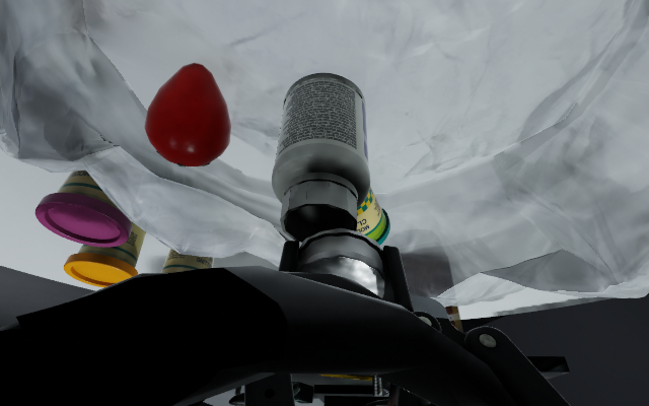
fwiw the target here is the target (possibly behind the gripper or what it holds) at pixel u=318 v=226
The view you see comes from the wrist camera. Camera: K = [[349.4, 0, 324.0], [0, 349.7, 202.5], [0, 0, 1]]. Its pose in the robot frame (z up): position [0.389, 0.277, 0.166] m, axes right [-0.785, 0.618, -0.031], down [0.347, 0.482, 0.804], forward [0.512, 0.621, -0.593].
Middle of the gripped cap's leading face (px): (340, 262)
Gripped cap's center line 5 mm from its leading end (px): (339, 270)
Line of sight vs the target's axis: 57°
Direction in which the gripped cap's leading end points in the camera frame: [0.06, -0.60, 0.80]
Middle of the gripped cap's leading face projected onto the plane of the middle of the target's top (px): (340, 241)
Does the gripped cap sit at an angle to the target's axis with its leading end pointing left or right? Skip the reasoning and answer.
Right
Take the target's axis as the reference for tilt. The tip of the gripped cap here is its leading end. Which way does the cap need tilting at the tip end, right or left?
Left
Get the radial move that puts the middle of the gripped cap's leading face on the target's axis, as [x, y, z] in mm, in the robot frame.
[0.1, -15.7, 0.0]
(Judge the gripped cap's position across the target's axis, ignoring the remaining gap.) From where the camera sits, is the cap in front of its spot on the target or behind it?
behind
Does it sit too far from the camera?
Yes.
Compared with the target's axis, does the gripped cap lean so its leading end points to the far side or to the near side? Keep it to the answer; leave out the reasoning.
Far side
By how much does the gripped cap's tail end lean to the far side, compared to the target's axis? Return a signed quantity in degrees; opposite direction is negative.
-17
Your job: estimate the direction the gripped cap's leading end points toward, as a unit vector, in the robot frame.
[0.16, 0.24, -0.96]
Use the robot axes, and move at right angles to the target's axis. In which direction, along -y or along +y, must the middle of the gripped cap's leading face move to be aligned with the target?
-y
